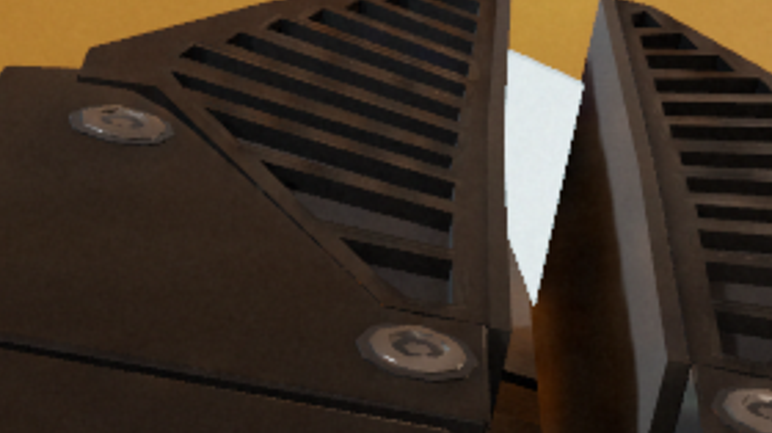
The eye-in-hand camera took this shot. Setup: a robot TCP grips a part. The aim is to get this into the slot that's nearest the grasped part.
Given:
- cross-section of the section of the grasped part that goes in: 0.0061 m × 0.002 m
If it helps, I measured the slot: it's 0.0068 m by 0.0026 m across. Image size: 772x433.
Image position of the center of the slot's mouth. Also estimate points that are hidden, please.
x=514, y=378

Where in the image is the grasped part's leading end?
x=539, y=316

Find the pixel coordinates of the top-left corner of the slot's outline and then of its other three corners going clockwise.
x=475, y=361, x=553, y=384, x=554, y=396, x=475, y=373

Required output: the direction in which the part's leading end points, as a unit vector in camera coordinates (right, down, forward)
[0.09, 0.97, 0.22]

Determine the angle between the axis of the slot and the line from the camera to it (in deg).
69.8°

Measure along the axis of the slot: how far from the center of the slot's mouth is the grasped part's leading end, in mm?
5.8 mm

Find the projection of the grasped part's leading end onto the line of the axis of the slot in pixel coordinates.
x=536, y=315

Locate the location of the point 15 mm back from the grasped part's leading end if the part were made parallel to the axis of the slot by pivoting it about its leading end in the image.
x=597, y=146

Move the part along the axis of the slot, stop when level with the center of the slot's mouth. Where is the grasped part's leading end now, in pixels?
x=518, y=379

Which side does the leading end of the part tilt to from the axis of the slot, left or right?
right

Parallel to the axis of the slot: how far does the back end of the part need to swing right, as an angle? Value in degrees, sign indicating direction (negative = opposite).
+22.7

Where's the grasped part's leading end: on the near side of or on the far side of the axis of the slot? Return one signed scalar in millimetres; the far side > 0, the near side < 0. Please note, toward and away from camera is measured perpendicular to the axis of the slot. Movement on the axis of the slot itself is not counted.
0.0

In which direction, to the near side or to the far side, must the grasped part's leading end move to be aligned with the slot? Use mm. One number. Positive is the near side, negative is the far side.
0.0
